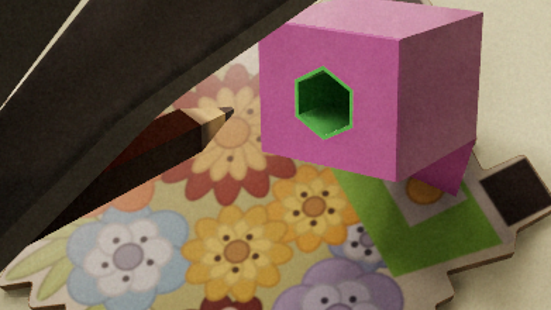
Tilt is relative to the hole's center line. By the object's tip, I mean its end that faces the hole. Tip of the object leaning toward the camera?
No
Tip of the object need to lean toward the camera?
Yes
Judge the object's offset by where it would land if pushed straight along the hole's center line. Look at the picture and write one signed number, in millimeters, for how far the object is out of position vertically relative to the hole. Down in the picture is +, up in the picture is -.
-4.0 mm
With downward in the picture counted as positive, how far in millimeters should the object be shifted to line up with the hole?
+4.0 mm
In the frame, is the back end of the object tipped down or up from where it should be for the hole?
down
